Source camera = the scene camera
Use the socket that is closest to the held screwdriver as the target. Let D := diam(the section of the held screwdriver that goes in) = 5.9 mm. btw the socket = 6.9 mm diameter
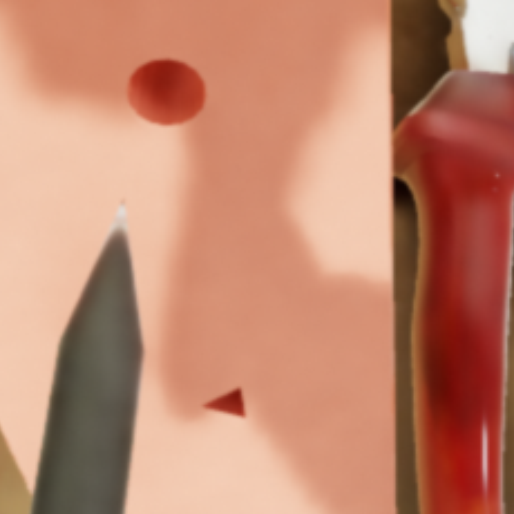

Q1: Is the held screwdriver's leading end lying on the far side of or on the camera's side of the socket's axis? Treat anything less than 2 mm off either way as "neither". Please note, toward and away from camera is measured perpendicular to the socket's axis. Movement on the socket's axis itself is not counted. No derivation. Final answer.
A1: neither

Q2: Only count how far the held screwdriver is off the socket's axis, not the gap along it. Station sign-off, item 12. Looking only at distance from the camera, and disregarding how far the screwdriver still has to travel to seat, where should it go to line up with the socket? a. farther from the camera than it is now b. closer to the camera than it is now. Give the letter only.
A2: a

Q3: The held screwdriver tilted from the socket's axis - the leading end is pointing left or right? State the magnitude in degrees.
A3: right, 2 deg

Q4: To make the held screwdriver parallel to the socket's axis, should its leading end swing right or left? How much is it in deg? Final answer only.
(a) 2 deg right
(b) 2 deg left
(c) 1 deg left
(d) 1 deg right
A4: b

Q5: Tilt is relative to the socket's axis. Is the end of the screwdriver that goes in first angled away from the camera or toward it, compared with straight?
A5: toward

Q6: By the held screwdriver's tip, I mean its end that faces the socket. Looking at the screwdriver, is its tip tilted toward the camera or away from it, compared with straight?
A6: toward

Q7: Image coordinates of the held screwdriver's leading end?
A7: [123, 197]

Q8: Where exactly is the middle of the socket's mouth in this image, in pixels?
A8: [166, 93]

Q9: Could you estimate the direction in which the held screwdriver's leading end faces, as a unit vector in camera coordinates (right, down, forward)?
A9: [0.07, -0.89, 0.45]

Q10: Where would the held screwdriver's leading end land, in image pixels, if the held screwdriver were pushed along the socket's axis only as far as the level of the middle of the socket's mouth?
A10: [136, 82]

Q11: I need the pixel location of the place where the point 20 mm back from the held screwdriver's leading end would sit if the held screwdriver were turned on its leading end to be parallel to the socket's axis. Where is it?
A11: [99, 416]
